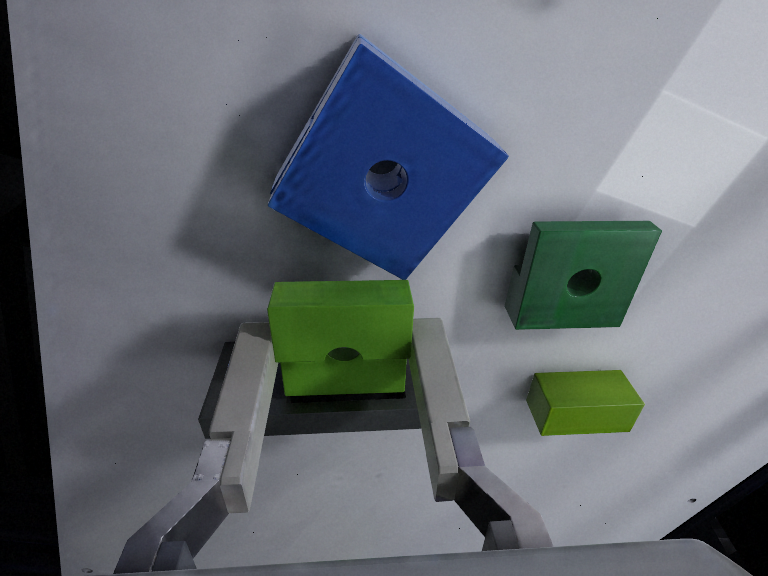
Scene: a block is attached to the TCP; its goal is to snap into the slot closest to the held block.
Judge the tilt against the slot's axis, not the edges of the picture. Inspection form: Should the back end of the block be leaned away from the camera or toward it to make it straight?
The back end should be leaned 2.8° toward the camera.
